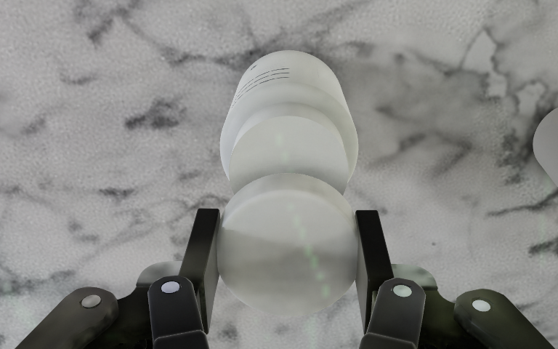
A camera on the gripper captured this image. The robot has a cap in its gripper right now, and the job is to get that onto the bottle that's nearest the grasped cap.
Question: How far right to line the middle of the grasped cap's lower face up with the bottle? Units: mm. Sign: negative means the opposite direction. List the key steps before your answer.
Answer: Leading end at (288, 235), bottle at (288, 173)
Gap along the axis ≈ 8.3 mm
Pushed straight on, it lands at (288, 224)
Its miss has a component of 1.3 px right
Scale that way ≈ 2.9 px/mm
Offset = 1.3 / 2.9 = 0.4 mm
So: -0.4
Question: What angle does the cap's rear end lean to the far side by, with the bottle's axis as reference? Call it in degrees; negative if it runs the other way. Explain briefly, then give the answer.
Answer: If it were straight, the cap would be seen about 28° from end-on
It's seen about 29° from end-on
Its rear end leans 29 - 28 = 1° to the far side, so its leading end points to the near side
So: 1
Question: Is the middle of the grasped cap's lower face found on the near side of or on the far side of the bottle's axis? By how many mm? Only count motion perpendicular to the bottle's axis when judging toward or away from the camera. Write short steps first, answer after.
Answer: Leading end at (288, 235), bottle at (288, 173)
Gap along the axis ≈ 8.3 mm
Pushed straight on, it lands at (288, 224)
Its miss has a component of 51.1 px to the far side
Scale that way ≈ 2.65 px/mm
Offset = 51.1 / 2.65 = 19.3 mm
So: Far side, 19.3 mm
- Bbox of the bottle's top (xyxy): [228, 116, 348, 227]
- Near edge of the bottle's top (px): (289, 115)
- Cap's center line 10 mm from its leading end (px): (287, 251)
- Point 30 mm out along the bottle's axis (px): (287, 211)
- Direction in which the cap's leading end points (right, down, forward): [0.03, -0.39, 0.92]
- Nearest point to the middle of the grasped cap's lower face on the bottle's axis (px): (288, 183)
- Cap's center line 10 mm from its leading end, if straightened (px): (288, 250)
